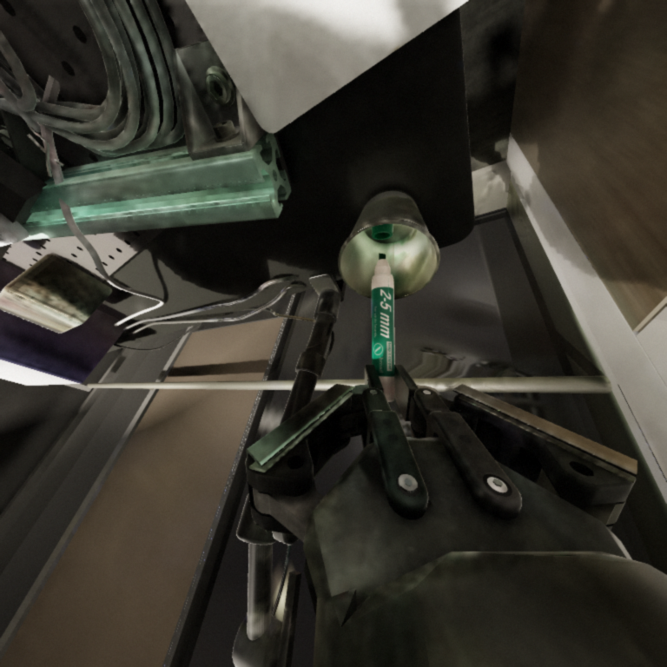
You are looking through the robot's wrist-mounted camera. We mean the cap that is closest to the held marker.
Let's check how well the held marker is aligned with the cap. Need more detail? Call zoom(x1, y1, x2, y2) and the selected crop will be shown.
zoom(350, 210, 450, 310)
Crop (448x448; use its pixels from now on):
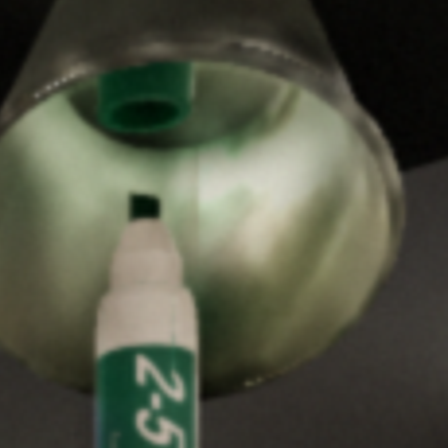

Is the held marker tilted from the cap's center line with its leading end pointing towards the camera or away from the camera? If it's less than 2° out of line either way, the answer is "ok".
Away

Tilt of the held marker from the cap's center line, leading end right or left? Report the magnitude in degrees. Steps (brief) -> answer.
Leading end at (141, 192)
30 mm back along its center line: (142, 356)
If it were straight, that would be at (139, 363)
The difference has a component of 2.9 px right
At about 5.85 px/mm, that's 2.9 / 5.85 = 0.5 mm
Its tail end leans asin(0.5 / 30) = 1° that way, so its leading end points left
So: 1° left

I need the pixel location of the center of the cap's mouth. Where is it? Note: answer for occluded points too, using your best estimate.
(143, 114)

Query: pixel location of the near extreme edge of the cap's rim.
(143, 99)

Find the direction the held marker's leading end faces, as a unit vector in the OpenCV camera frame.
[0.02, -0.99, 0.14]

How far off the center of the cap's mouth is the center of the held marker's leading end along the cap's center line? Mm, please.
13.8 mm

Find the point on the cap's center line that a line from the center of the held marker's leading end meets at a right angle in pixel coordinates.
(142, 193)

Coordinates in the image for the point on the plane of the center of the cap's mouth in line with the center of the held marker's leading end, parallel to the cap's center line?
(142, 114)
